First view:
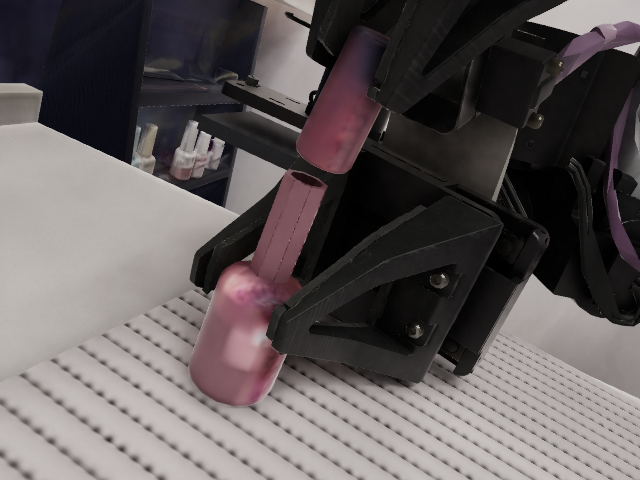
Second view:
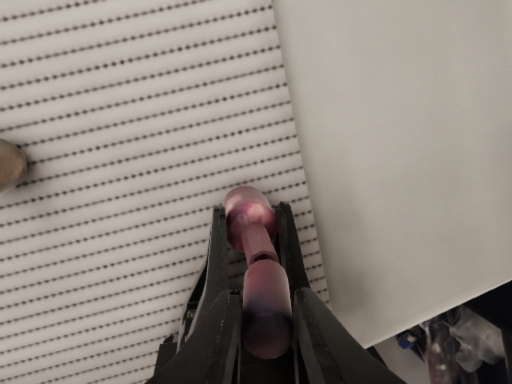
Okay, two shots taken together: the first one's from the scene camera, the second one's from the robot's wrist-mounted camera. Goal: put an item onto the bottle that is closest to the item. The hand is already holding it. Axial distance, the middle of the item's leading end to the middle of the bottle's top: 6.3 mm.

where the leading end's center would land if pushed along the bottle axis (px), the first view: (313, 179)
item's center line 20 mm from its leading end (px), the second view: (266, 308)
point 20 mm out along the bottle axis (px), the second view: (274, 294)
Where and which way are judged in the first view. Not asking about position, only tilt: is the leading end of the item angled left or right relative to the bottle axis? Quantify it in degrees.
5° left
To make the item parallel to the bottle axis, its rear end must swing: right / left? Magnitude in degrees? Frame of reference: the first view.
5° left
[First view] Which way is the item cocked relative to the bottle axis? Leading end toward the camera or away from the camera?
away
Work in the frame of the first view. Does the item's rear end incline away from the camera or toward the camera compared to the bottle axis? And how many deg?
10° toward
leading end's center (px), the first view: (322, 158)
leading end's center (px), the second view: (265, 279)
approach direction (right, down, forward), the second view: [-0.15, -0.28, 0.95]
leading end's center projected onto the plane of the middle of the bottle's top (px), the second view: (262, 270)
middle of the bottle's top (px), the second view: (264, 264)
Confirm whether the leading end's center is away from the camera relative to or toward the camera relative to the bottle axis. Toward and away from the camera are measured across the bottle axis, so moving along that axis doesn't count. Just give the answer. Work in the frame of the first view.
away
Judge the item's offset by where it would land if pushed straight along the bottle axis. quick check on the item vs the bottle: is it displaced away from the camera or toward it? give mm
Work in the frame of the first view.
away from the camera, 2 mm
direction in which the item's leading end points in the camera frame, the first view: [-0.42, 0.77, 0.49]
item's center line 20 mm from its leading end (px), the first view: (356, 90)
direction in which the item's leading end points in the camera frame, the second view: [0.01, -0.19, 0.98]
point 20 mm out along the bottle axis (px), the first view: (334, 107)
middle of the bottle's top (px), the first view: (306, 179)
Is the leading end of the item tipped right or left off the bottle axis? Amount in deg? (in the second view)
7° right
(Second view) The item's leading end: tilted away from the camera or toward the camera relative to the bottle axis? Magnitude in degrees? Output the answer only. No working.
8° away
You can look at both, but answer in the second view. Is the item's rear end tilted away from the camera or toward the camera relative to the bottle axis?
toward
